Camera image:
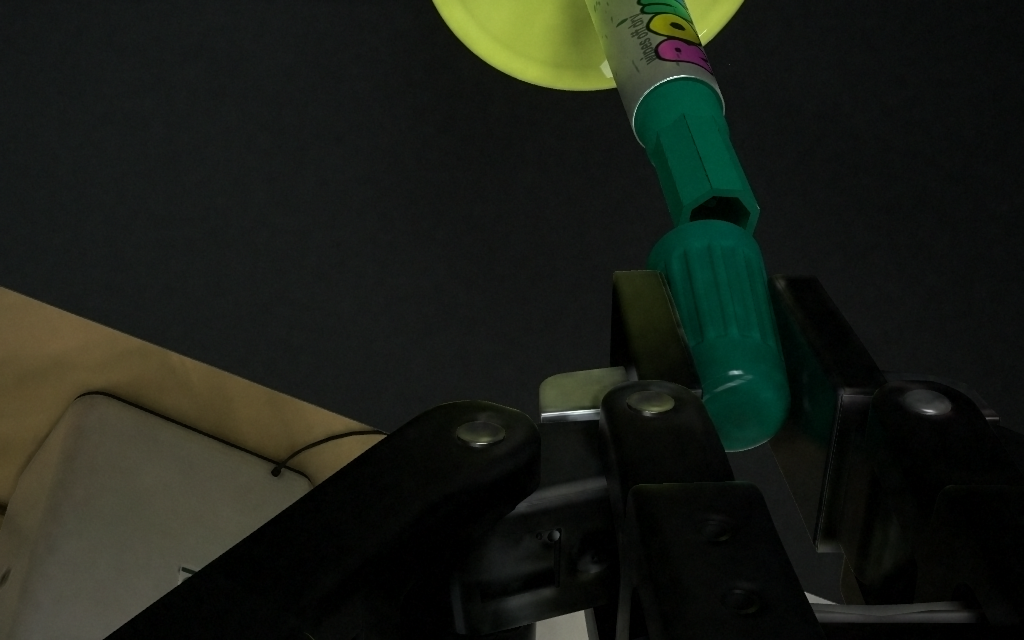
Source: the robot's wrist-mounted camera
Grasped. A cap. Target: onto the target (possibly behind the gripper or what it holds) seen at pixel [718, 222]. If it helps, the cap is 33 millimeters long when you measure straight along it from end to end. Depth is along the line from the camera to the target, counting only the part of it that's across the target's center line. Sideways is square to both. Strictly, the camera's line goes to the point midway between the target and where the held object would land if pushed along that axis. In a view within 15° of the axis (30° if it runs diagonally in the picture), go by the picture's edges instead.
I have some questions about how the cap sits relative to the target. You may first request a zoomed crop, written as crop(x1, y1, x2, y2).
crop(440, 70, 840, 470)
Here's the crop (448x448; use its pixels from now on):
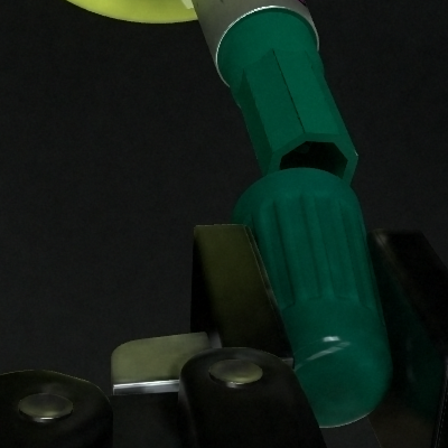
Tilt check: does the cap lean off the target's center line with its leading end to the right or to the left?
right
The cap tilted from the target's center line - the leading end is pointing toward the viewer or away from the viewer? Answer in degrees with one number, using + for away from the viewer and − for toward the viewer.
4
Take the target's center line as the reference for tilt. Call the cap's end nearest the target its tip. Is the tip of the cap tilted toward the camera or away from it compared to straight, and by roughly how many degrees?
Away from the camera, 4°
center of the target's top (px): (311, 170)
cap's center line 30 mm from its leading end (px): (326, 374)
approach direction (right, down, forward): [-0.09, -0.65, 0.76]
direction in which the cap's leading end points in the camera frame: [0.00, -0.62, 0.78]
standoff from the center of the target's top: 9 mm
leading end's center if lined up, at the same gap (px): (327, 212)
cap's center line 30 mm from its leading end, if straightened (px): (349, 380)
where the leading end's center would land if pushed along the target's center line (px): (279, 178)
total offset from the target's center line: 5 mm
